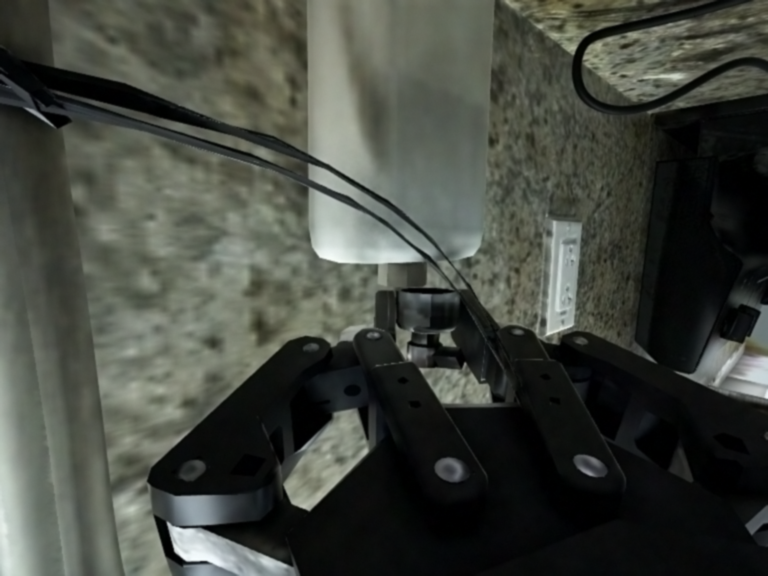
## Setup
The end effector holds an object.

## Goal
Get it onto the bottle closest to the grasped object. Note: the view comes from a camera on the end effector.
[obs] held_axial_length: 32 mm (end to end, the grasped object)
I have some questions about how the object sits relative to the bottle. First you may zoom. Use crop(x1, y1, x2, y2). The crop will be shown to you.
crop(360, 250, 530, 420)
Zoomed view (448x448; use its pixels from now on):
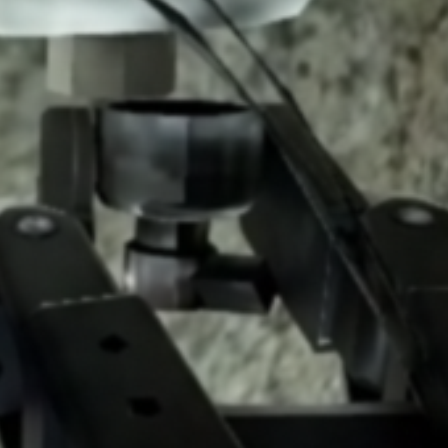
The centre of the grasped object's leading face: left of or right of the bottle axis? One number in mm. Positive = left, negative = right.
-10.2
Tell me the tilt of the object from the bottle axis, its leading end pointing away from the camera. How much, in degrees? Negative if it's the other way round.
0
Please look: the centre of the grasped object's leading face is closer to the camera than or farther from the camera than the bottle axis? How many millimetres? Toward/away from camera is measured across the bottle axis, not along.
Can't tell exactly from this view: somewhere between 7.0 mm closer and 7.0 mm farther. A closer look or another angle would help.
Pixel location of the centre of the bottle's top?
(111, 90)
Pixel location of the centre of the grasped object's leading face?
(178, 103)
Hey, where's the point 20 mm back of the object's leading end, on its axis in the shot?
(171, 233)
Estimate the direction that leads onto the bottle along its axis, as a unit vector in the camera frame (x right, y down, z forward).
[0.02, -0.99, -0.13]
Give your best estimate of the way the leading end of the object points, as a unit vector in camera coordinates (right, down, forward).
[0.04, -0.99, -0.13]
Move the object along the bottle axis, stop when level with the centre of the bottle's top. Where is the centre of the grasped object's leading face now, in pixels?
(179, 94)
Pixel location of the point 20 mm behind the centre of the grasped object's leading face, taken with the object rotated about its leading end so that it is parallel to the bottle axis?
(173, 233)
